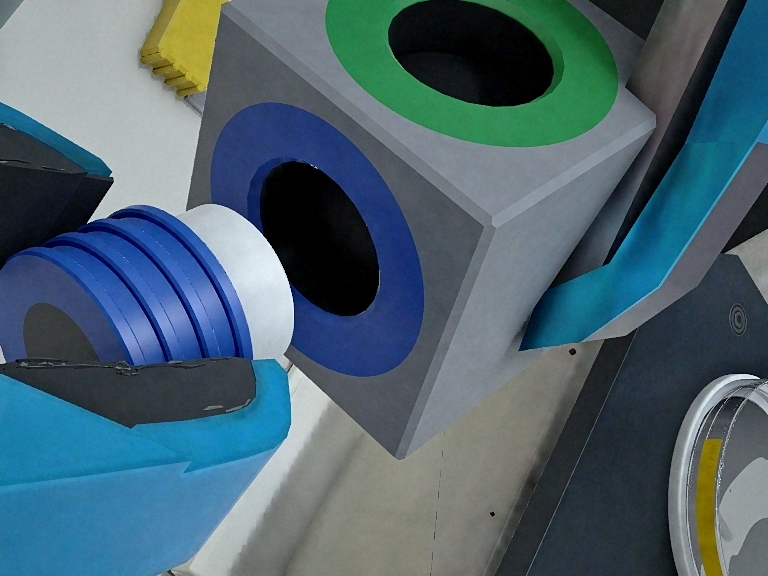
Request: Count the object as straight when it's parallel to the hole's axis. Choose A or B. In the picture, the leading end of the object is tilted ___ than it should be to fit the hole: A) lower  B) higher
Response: A

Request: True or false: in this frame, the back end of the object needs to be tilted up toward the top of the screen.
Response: False

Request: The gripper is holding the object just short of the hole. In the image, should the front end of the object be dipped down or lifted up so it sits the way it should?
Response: up

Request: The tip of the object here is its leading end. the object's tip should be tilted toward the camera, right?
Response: yes

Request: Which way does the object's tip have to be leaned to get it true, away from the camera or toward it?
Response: Toward

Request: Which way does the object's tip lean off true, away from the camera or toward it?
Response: Away
